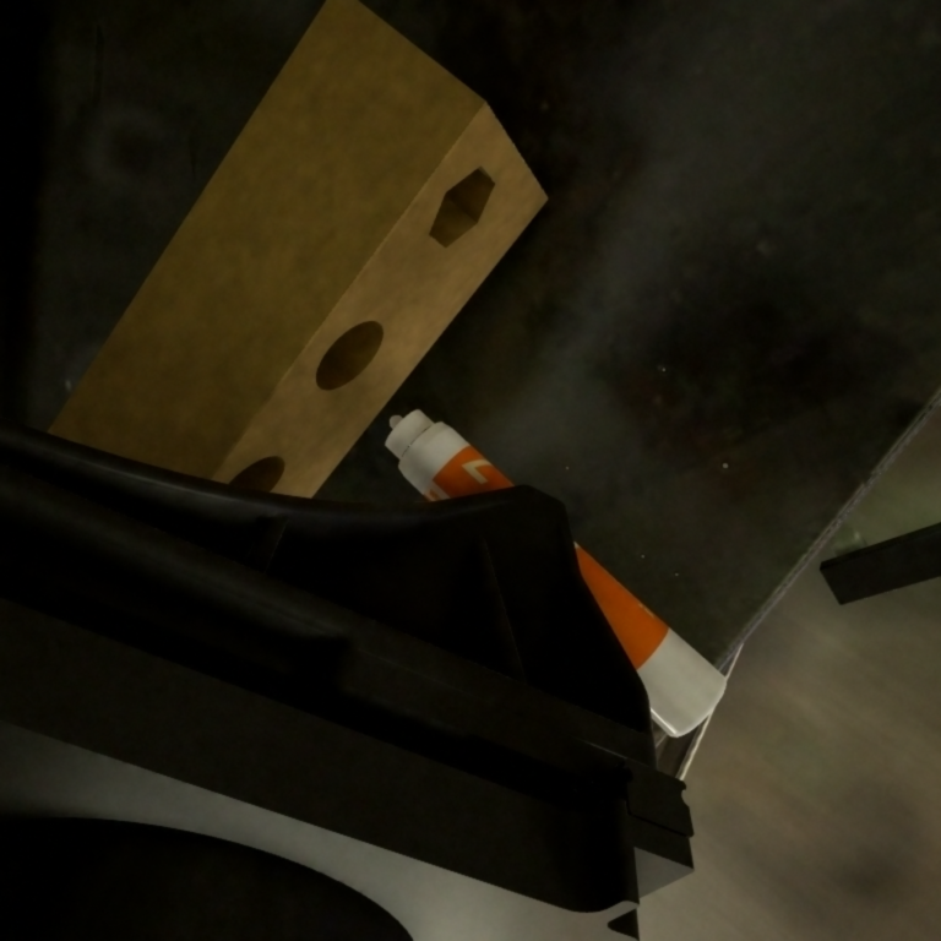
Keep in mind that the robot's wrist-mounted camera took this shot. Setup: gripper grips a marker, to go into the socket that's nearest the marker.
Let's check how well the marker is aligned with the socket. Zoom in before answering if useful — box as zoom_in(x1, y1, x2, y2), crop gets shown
zoom_in(230, 240, 510, 520)
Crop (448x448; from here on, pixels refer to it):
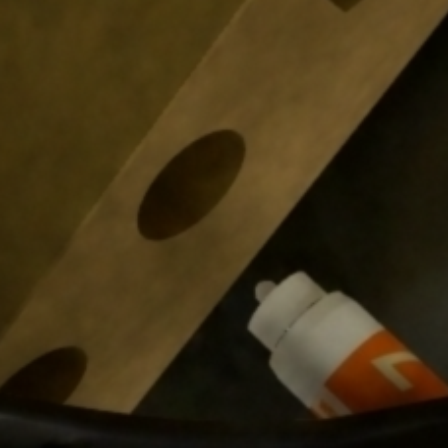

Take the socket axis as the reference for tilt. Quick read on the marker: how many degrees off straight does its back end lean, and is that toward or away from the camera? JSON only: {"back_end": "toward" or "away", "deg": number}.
{"back_end": "away", "deg": 4}

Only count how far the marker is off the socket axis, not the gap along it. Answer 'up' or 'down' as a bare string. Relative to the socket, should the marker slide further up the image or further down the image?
up

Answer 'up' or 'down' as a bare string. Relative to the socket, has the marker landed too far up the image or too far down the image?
down

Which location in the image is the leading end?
(258, 284)

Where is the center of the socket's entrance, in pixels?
(192, 186)

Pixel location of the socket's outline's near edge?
(168, 162)

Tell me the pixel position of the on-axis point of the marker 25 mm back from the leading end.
(372, 392)

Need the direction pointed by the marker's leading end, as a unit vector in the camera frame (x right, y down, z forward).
[-0.72, -0.68, 0.15]

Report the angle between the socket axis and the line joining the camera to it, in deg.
64°

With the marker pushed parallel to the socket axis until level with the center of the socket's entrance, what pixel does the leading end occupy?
(175, 204)
